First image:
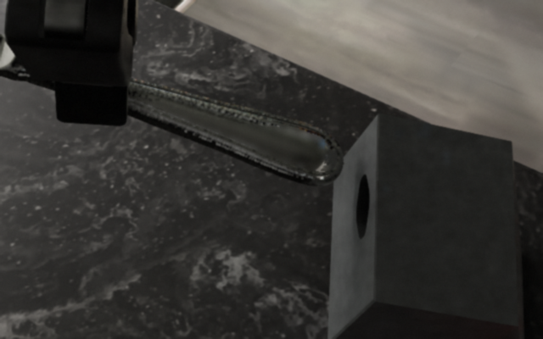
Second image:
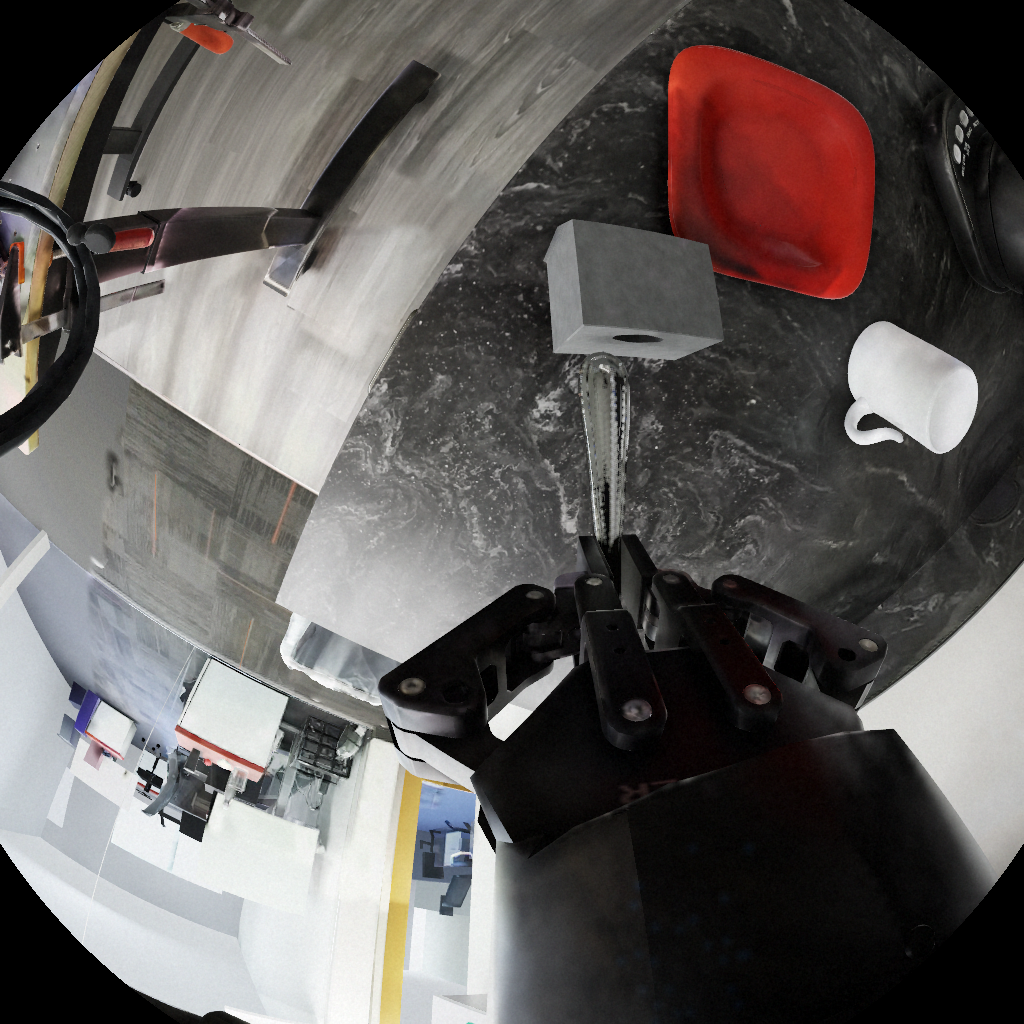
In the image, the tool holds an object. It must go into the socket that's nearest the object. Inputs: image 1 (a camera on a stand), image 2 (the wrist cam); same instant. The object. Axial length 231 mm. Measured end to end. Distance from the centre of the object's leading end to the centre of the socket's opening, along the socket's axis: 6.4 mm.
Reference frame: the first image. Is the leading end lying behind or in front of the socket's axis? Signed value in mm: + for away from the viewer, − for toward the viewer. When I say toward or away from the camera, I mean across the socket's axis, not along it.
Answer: 11
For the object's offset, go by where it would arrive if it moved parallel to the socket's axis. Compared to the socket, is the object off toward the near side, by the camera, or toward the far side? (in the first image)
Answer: Toward the far side, 11 mm.
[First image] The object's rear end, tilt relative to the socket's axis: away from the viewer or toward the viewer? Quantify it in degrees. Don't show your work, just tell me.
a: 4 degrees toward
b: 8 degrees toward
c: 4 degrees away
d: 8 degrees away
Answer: a
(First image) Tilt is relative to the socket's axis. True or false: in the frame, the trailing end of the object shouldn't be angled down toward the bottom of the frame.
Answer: False
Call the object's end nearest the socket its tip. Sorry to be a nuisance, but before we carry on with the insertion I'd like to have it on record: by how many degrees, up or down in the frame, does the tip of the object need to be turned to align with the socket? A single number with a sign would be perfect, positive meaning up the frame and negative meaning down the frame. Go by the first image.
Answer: +6°
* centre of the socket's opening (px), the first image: (362, 206)
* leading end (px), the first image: (341, 165)
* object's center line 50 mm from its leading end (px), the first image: (203, 120)
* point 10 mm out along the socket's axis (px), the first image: (334, 200)
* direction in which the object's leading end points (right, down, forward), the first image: [0.91, 0.29, 0.31]
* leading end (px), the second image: (602, 352)
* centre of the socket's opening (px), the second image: (638, 338)
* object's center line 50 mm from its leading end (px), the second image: (607, 470)
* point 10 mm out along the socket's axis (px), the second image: (640, 361)
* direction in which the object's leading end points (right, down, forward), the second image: [-0.01, -1.00, 0.01]
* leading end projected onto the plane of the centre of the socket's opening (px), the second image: (600, 338)
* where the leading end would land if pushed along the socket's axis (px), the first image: (359, 169)
